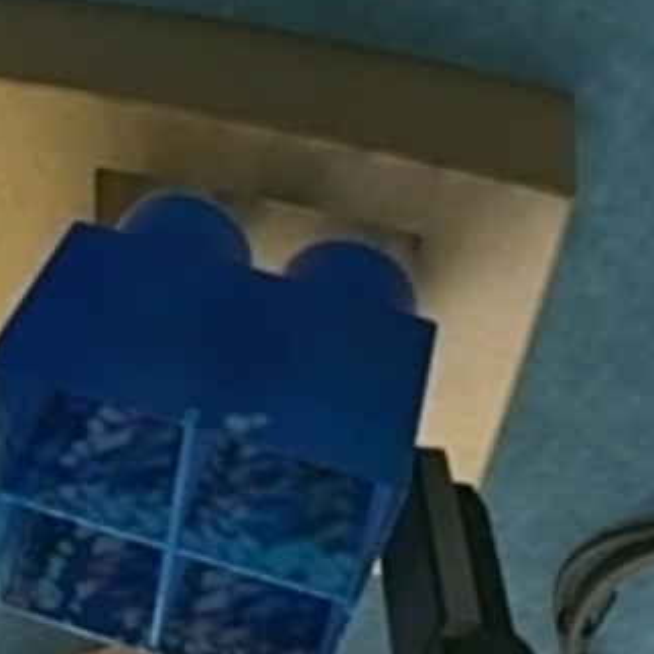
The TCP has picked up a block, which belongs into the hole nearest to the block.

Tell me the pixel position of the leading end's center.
(255, 330)
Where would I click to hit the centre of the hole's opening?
(241, 329)
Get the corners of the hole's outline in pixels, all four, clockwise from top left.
(94, 165), (423, 234), (366, 474), (96, 407)
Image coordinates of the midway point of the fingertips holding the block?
(193, 462)
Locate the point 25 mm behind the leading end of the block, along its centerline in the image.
(221, 414)
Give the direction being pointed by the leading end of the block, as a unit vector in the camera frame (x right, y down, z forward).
[0.27, -0.71, 0.65]
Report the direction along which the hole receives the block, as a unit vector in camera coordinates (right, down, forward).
[0.27, -0.69, 0.67]
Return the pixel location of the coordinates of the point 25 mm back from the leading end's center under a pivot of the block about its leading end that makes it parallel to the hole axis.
(221, 412)
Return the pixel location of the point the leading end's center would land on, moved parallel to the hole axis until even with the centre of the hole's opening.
(269, 294)
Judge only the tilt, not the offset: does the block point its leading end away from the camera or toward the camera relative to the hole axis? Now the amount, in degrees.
1° toward
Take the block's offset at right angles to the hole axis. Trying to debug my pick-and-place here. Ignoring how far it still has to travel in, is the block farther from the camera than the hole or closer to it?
Closer
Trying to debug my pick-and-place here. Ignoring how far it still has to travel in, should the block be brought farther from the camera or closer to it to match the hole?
Farther
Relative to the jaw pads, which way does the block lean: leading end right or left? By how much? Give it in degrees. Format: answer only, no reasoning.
16° right
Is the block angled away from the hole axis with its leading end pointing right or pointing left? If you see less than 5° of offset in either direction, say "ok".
ok
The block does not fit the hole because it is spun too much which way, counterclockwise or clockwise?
clockwise
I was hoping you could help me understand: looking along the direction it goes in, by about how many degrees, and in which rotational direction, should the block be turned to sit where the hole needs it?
4° counterclockwise
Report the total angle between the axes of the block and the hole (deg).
1
